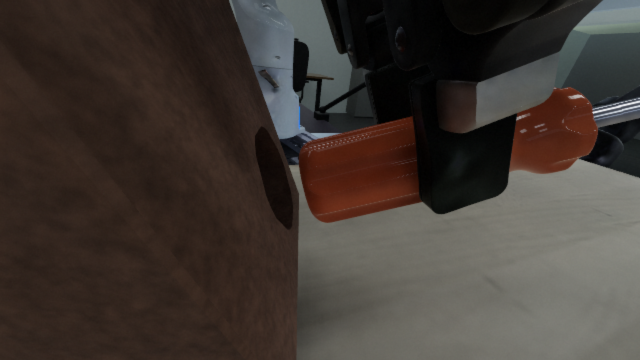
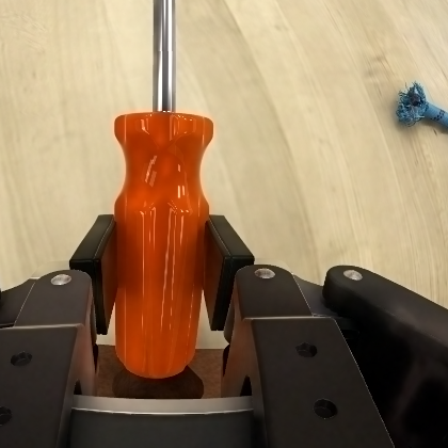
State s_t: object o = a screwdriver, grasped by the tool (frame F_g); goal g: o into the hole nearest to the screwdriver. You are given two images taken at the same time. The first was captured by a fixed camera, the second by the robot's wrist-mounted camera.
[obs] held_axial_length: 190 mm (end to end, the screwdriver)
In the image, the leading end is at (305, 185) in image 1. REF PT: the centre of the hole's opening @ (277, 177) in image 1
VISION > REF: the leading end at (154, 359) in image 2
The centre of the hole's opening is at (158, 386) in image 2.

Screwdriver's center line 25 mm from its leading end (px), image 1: (375, 168)
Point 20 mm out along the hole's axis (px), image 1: (335, 162)
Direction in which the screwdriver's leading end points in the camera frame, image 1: [-0.97, 0.23, 0.03]
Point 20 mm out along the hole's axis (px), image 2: (161, 345)
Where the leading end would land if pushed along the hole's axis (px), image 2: (153, 374)
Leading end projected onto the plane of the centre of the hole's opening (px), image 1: (283, 190)
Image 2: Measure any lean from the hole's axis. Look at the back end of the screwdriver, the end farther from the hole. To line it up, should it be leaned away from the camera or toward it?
Toward it
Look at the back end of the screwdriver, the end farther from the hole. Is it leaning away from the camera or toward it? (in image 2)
Away
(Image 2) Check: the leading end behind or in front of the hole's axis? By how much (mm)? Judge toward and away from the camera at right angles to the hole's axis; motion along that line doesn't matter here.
6.4 mm behind
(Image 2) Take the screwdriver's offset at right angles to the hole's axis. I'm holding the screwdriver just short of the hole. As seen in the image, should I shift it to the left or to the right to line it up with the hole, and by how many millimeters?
To the right, 2.2 mm
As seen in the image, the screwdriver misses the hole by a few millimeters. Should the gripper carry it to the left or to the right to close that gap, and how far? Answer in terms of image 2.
To the right, 2.2 mm
